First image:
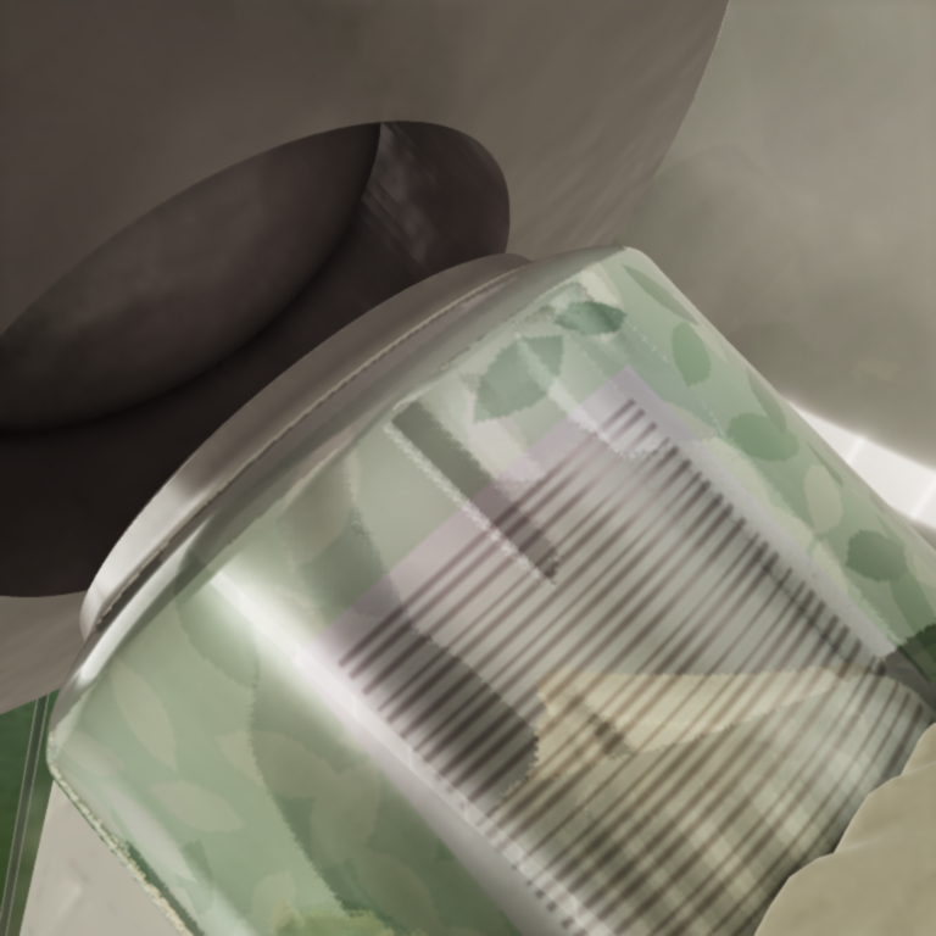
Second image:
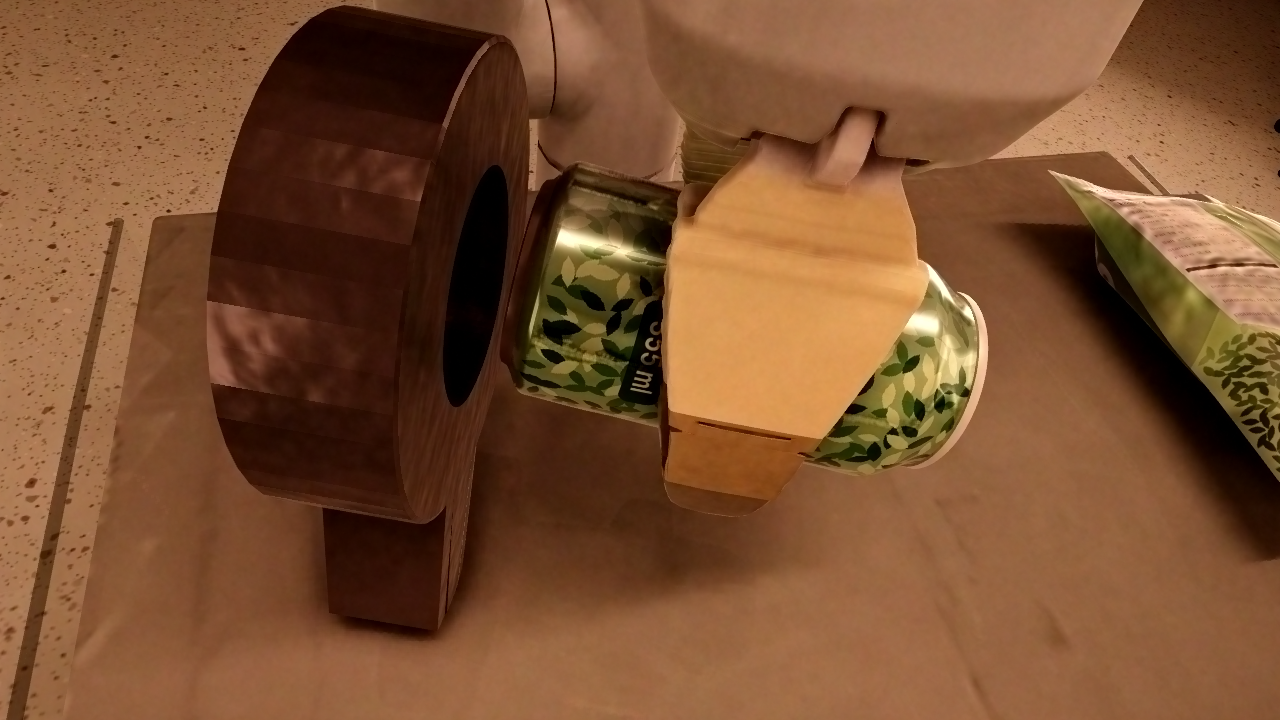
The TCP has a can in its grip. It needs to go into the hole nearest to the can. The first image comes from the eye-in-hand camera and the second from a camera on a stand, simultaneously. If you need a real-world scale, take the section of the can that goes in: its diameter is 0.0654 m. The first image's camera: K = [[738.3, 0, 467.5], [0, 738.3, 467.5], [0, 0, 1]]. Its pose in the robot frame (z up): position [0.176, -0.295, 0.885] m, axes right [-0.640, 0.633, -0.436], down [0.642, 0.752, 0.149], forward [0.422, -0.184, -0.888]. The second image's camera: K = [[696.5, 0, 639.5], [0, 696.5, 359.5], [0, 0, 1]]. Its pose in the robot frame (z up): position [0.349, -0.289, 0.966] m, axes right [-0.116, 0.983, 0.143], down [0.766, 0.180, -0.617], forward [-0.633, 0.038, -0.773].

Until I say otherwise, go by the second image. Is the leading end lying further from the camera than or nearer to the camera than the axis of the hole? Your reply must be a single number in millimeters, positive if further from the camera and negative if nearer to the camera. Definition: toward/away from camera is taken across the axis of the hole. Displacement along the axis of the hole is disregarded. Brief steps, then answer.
The second image: leading end at [523, 271], hole at [480, 288]
The first image: leading end at [328, 452], hole at [273, 395]
Let g be the gap along the axis, d the offset away from the second image's camera, and s the offset downward in the second image
s ≈ -6.8 mm
In the second image it looks 10.6 mm out along the axis: 0.98 g + 0.2 d = 10.6
In the first image it looks 0.8 mm across the axis (right is positive): 0.98 d - 0.22 s = 0.8
Solving: g = 11.0 mm, d = -0.7 mm
=> -0.7
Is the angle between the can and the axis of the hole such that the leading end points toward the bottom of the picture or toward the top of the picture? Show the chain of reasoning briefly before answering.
Leading end at [523, 271]
50 mm back along its center line: [696, 317]
If it were straight, that would be at [701, 304]
The difference has a component of 13.5 px toward the bottom of the picture
At about 3.58 px/mm, that's 13.5 / 3.58 = 3.8 mm
Its tail end leans asin(3.8 / 50) = 4° that way, so its leading end points toward the top of the picture
=> Up
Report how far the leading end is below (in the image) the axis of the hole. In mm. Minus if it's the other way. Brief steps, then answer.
Leading end at [523, 271], hole at [480, 288]
Gap along the axis ≈ 11.0 mm
Pushed straight in, it lands at [483, 263]
Its miss has a component of 24.8 px toward the top of the picture
Scale that way ≈ 3.65 px/mm
Offset = 24.8 / 3.65 = 6.8 mm
=> -6.8
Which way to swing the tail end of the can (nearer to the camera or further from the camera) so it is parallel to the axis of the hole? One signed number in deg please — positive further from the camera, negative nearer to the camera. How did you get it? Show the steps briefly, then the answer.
If it were straight, the can would be seen about 82° from end-on
It's seen about 85° from end-on
Its tail end leans 85 - 82 = 3° further from the camera, so its leading end points nearer to the camera
=> -3
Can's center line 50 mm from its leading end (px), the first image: [694, 866]
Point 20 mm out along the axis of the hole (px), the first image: [388, 540]
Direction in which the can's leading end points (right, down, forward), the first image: [-0.67, -0.74, 0.09]
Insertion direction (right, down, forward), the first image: [-0.63, -0.75, 0.18]
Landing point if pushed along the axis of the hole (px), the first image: [261, 368]
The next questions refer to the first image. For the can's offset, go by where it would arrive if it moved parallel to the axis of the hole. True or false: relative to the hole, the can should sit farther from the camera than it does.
True
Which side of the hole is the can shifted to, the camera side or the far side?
The camera side, 6.8 mm.
